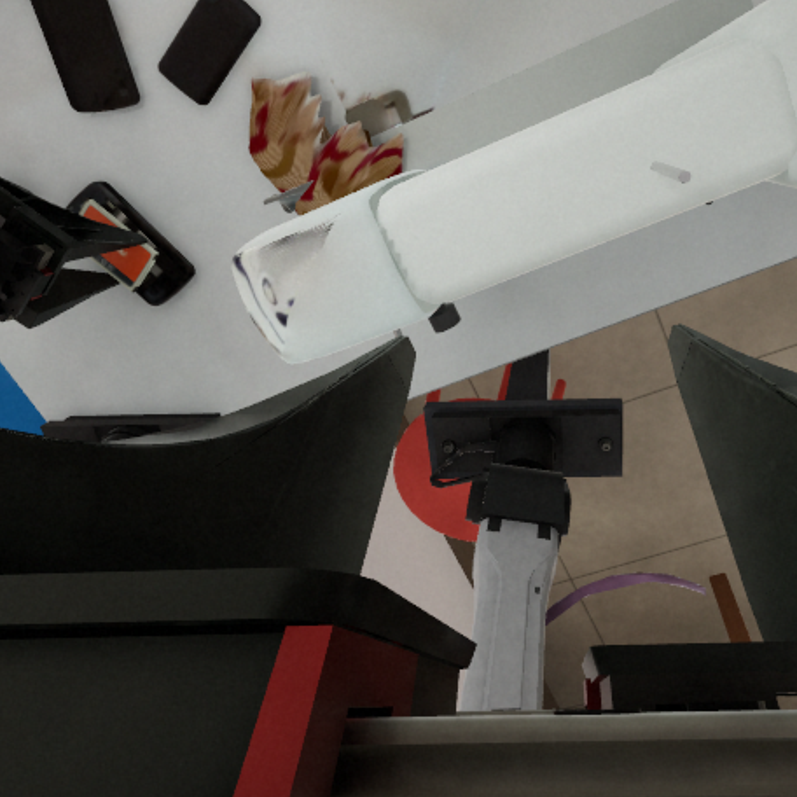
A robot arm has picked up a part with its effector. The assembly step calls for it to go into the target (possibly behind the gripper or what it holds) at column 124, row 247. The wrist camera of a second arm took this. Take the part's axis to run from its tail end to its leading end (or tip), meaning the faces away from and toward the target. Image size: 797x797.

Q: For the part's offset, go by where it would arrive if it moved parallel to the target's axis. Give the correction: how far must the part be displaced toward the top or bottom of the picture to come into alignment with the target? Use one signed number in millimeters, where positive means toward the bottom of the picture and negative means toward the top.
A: +4.8 mm
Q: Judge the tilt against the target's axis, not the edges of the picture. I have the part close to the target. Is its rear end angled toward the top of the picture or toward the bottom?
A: Top
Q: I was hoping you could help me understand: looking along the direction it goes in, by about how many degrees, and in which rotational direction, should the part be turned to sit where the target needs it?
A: 10° clockwise
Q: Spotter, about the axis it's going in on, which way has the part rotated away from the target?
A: Counterclockwise
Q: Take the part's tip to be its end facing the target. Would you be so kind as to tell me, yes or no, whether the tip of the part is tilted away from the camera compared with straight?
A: No
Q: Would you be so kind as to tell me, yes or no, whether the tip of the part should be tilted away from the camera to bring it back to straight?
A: Yes
